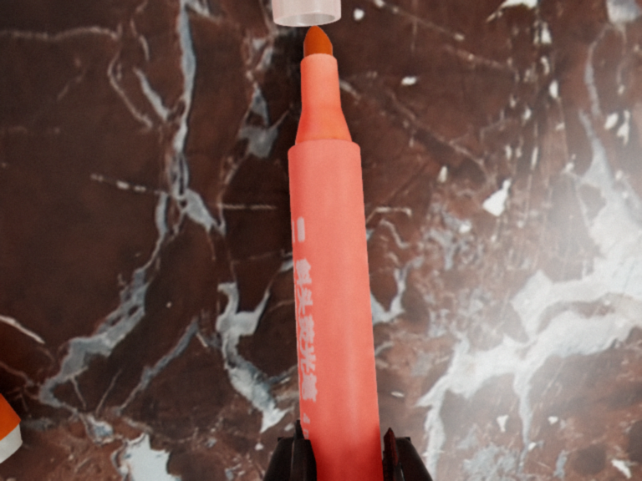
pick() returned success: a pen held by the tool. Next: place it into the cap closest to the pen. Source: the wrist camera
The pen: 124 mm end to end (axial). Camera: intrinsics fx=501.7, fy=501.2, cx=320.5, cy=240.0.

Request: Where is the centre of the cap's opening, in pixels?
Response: [307, 19]
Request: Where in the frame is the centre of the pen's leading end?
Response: [316, 31]
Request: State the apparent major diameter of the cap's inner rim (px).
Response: 53 px
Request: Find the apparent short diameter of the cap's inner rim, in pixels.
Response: 11 px
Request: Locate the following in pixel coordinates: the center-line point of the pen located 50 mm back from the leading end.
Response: [330, 265]
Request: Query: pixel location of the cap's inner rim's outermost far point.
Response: [307, 25]
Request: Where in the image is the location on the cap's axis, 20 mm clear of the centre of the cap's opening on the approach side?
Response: [313, 117]
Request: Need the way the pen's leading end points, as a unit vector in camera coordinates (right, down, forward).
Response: [-0.06, -0.99, 0.13]
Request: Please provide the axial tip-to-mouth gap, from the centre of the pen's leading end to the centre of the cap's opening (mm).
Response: 2.4 mm
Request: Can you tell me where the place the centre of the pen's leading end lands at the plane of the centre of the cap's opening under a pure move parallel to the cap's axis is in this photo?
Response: [316, 19]
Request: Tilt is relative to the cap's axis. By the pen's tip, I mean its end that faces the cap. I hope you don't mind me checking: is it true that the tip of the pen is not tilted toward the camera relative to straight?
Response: Yes
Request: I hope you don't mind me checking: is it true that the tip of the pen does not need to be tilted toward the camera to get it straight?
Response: No
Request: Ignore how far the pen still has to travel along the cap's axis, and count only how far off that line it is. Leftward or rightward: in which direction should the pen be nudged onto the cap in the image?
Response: Leftward
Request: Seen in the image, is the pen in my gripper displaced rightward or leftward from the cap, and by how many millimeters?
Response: Rightward, 1.9 mm
